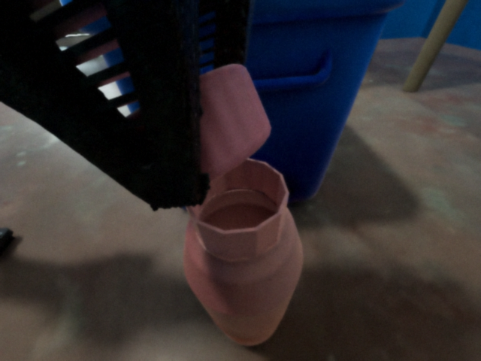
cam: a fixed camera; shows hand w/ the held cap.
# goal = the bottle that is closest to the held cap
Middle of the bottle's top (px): (235, 188)
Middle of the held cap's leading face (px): (212, 160)
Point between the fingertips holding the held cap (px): (208, 168)
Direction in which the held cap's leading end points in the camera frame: [0.45, 0.82, 0.37]
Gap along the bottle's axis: 16 mm
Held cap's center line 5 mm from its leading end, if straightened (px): (210, 150)
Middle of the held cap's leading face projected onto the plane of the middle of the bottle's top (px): (218, 187)
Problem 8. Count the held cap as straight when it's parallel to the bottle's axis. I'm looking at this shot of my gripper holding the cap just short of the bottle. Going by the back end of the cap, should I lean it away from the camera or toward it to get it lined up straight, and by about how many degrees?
Toward the camera, 22°
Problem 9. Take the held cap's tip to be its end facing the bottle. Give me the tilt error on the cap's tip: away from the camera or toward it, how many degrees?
Toward the camera, 22°
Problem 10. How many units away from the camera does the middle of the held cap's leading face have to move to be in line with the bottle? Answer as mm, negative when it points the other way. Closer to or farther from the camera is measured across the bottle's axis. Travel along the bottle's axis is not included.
-2
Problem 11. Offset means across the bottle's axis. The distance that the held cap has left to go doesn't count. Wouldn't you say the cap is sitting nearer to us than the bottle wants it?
No
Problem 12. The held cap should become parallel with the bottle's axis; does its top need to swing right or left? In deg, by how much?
Right, 20°
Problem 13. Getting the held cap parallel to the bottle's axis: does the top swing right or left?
Right
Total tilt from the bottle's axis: 30°
